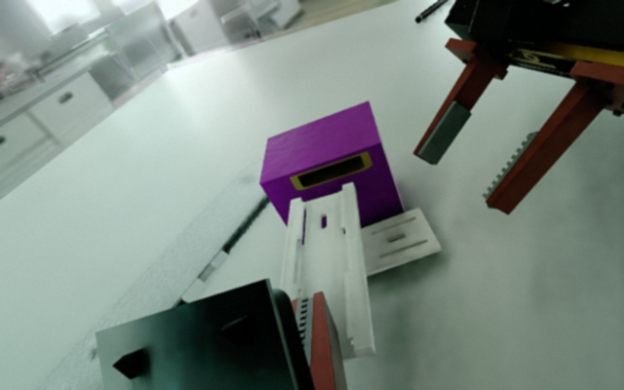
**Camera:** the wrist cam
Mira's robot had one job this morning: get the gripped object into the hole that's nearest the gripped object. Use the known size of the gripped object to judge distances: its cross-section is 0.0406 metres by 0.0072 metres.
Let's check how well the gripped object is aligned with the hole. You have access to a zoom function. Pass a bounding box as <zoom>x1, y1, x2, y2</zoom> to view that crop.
<zoom>210, 100, 430, 320</zoom>
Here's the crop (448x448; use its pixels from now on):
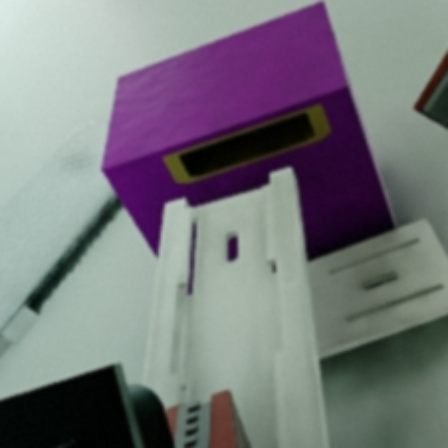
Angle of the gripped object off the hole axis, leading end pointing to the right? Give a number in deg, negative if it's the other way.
1
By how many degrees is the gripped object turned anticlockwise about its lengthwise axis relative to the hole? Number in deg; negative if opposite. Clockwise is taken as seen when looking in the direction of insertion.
-2
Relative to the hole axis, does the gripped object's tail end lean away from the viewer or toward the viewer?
toward
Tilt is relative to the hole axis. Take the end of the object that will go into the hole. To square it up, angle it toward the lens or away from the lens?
Toward the lens
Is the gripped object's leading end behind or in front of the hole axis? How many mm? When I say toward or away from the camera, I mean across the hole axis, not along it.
1 mm behind
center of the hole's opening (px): [246, 146]
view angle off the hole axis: 36 degrees
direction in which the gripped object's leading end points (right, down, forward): [0.03, -0.59, 0.81]
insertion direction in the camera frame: [0.00, -0.63, 0.78]
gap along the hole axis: 22 mm
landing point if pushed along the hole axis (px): [228, 150]
